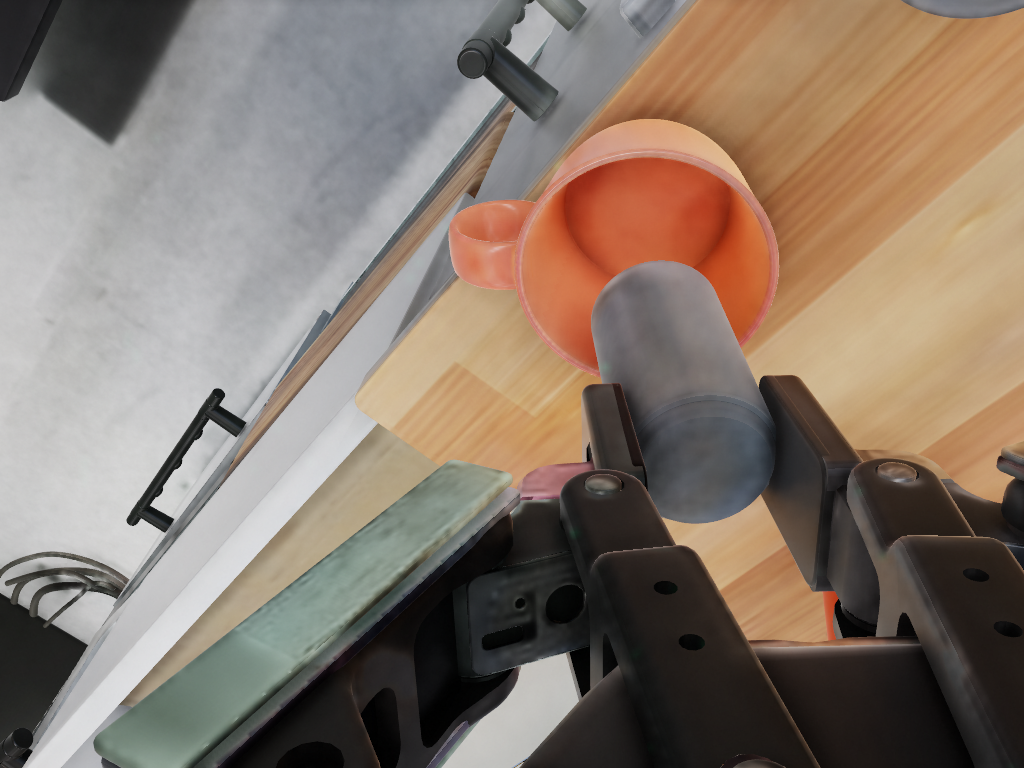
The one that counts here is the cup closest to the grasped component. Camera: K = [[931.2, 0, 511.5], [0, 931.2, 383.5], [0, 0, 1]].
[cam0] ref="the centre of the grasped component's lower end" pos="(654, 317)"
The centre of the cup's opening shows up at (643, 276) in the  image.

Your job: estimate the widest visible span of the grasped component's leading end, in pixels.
130

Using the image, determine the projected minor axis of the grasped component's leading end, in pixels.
111

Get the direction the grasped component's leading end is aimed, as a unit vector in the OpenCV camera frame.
[-0.02, -0.53, 0.84]

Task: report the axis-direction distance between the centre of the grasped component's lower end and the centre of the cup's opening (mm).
7.4

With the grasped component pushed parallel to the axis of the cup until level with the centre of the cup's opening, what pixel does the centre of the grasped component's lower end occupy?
(655, 301)

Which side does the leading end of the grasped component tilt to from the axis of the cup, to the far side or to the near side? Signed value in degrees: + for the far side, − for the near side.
+1

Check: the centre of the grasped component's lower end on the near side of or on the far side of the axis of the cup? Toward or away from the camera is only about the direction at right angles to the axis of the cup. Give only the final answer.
far side

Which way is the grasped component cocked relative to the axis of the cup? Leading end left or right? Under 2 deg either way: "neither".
left

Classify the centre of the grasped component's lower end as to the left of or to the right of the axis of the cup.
right
